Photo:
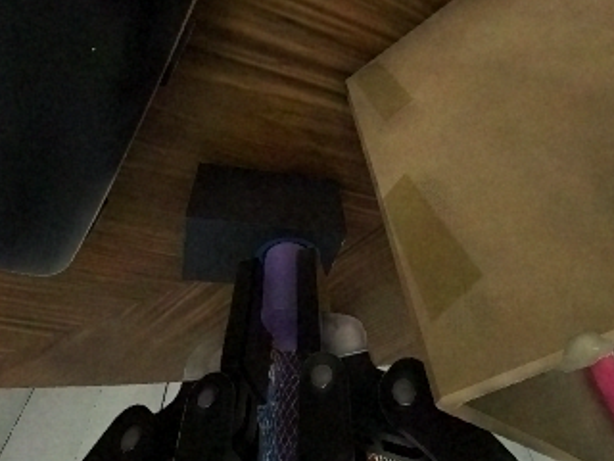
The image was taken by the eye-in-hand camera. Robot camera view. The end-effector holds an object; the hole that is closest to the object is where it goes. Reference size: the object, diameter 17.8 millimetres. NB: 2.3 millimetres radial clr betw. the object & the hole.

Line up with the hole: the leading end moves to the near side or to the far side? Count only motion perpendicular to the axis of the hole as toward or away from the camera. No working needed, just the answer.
far side
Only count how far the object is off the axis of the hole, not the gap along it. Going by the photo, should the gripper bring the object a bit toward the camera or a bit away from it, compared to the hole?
A bit away from the camera, 13.7 mm.
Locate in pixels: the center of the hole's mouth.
(287, 258)
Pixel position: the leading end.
(287, 256)
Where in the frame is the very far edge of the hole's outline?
(288, 273)
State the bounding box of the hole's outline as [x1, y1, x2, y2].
[261, 241, 313, 273]
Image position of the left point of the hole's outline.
(261, 259)
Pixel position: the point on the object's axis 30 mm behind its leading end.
(286, 335)
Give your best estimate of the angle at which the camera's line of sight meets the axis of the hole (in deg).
55 degrees
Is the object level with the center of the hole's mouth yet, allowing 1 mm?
no
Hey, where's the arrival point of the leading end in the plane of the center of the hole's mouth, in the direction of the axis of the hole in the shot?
(287, 237)
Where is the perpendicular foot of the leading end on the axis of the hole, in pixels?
(288, 276)
